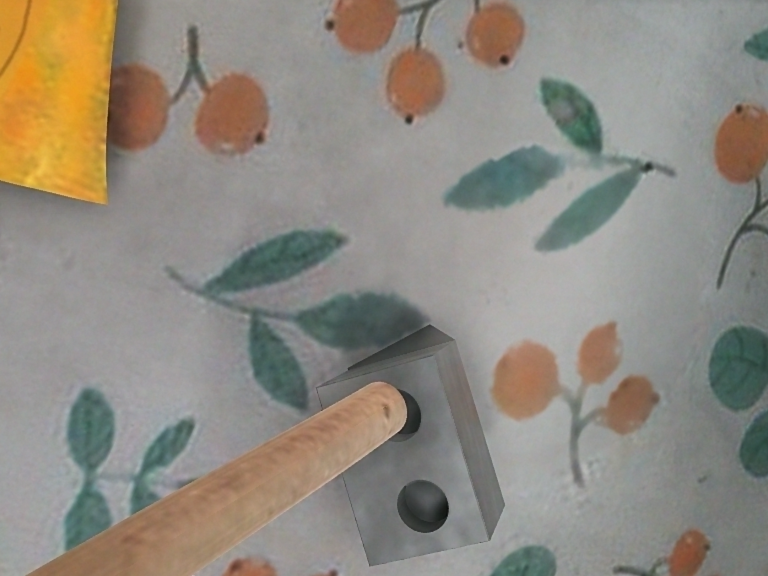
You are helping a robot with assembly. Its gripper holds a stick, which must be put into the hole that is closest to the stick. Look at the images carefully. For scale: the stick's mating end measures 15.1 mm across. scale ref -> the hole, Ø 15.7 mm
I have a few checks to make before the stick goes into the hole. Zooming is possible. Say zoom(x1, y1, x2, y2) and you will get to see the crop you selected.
zoom(290, 320, 460, 490)
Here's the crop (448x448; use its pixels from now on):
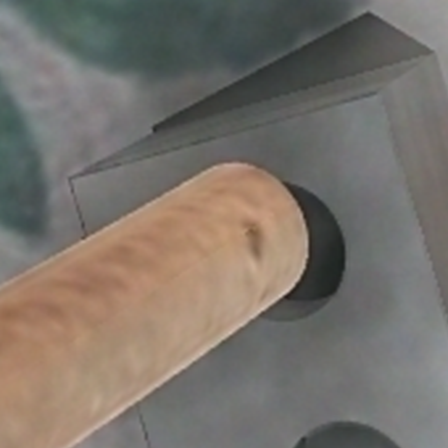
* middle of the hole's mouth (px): (277, 251)
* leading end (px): (246, 231)
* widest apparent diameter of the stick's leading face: 146 px
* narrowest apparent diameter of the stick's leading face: 120 px
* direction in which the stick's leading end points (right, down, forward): [0.44, -0.17, 0.88]
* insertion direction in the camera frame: [0.26, -0.07, 0.96]

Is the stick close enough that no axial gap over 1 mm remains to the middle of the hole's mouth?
no
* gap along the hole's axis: 17.8 mm
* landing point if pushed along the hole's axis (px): (288, 199)
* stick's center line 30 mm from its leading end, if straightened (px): (161, 295)

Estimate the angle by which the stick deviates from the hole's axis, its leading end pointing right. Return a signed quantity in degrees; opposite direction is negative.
12

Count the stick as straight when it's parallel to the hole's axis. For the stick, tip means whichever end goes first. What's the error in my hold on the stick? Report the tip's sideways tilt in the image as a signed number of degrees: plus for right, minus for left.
12°

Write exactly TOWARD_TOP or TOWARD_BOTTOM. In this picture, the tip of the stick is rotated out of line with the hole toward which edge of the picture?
TOWARD_TOP

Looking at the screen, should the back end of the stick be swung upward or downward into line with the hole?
upward

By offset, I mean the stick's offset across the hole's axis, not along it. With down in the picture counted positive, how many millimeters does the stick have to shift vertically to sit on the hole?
5.9 mm

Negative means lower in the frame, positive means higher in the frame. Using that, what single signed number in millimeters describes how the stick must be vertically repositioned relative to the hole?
-5.9 mm
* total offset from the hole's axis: 6.0 mm
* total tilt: 13°
